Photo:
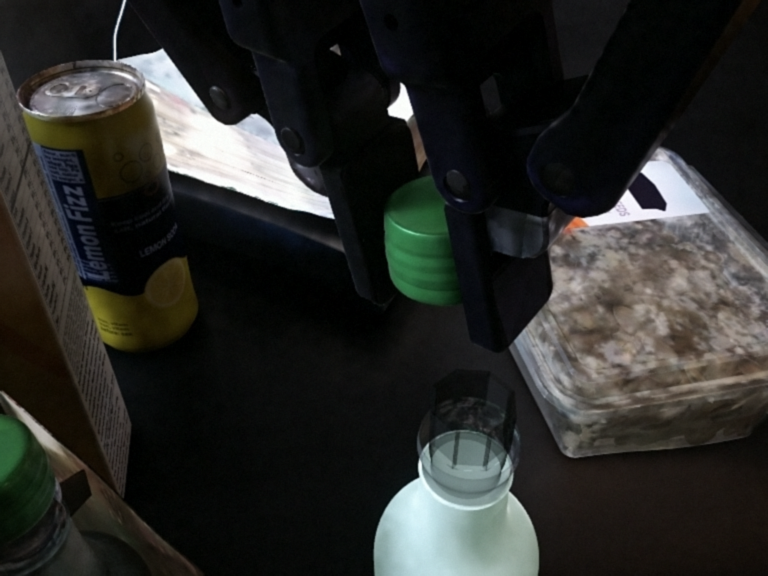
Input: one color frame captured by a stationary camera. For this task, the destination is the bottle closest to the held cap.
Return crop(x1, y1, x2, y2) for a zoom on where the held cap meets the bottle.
crop(200, 110, 590, 500)
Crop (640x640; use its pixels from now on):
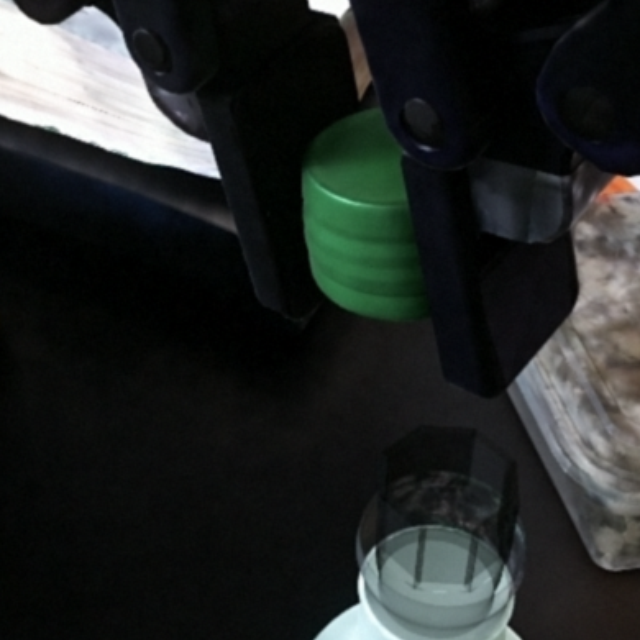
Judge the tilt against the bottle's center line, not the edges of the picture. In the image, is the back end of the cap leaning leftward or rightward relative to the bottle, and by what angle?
Leftward, 6.4°
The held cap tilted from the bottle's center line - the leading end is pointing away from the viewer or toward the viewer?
toward
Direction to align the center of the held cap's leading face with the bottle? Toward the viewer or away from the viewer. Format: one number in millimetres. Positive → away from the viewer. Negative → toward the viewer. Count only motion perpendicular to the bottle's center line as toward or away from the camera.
-9.0
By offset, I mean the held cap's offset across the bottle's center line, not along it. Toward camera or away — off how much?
9.0 mm away from the camera.
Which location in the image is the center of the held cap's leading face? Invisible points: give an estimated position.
[407, 264]
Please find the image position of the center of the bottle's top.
[448, 477]
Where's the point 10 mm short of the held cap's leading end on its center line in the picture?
[402, 202]
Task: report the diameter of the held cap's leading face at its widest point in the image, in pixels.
192 px
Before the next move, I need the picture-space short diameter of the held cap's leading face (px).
115 px
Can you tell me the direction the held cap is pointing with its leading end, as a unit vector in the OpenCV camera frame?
[0.10, 0.79, 0.61]
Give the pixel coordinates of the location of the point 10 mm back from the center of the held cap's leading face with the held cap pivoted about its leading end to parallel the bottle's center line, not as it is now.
[411, 205]
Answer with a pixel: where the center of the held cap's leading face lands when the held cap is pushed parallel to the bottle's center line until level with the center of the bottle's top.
[395, 425]
